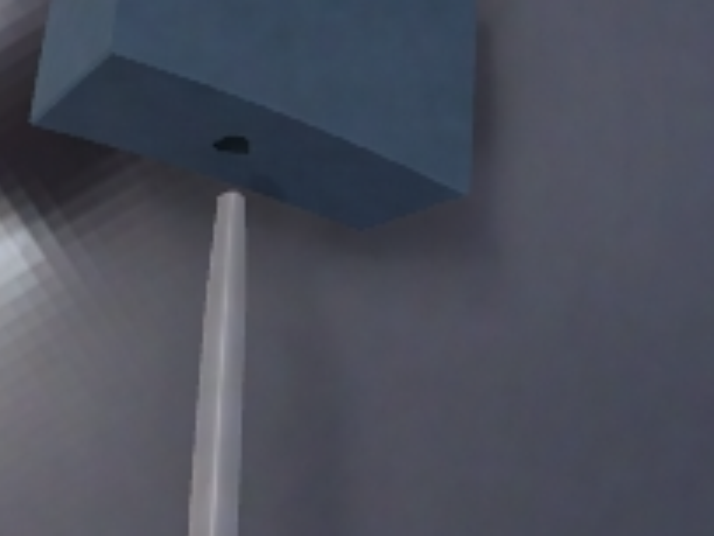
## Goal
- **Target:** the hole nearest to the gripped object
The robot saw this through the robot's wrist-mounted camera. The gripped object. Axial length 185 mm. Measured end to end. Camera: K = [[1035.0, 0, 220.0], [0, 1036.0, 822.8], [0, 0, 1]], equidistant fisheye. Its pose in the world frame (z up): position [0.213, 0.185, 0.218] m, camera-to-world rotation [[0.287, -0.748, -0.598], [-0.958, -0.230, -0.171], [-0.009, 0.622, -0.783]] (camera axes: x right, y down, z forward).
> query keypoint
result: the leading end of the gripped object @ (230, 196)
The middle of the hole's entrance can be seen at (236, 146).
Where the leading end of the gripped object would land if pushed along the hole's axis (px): (235, 152)
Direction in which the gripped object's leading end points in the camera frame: [0.05, -0.98, -0.19]
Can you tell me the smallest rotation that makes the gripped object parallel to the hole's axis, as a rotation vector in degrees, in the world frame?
[-1, 0, -2]
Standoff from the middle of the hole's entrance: 6.6 mm
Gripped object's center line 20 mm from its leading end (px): (222, 341)
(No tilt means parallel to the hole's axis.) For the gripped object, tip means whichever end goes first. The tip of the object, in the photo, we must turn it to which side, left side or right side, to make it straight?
right
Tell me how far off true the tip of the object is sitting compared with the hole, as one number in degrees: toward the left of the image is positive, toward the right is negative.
2.3°
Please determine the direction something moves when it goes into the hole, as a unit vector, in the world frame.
[0.87, 0.17, -0.47]
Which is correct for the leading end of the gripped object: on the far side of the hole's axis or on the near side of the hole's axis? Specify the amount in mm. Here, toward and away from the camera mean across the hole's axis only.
Far side, 2.0 mm
